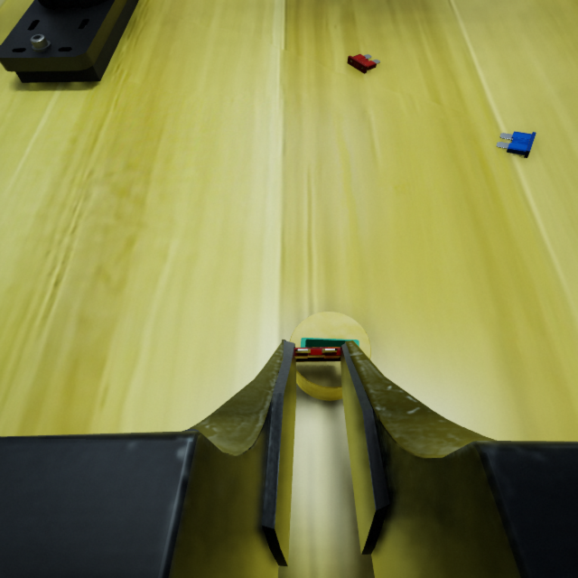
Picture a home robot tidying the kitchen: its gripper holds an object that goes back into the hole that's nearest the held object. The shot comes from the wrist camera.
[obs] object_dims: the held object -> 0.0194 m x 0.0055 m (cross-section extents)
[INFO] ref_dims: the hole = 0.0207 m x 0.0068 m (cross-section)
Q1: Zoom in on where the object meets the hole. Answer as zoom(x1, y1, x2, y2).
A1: zoom(250, 280, 380, 410)
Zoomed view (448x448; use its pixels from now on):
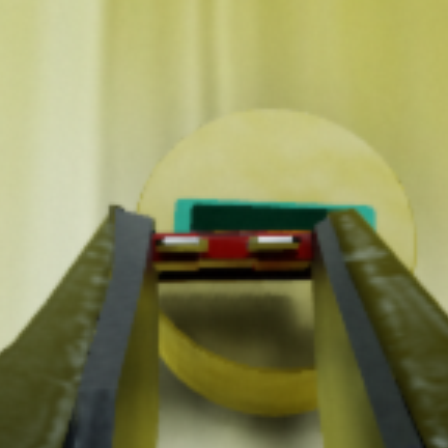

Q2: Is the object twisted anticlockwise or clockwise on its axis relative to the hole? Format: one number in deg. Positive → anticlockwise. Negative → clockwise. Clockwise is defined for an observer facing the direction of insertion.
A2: +4

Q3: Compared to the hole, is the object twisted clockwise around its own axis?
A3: no
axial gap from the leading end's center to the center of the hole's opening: 11.7 mm
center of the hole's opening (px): (274, 232)
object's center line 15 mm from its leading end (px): (227, 244)

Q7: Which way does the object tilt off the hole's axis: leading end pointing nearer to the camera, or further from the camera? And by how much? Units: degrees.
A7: further, 16°

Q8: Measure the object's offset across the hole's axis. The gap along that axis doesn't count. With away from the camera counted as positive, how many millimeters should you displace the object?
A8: 8.4 mm
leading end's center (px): (225, 257)
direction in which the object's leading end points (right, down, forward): [0.05, 0.25, 0.97]
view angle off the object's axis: 5°

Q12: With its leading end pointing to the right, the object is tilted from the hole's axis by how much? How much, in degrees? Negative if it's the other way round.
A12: -1
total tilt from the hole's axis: 16°
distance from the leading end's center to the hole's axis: 10.0 mm
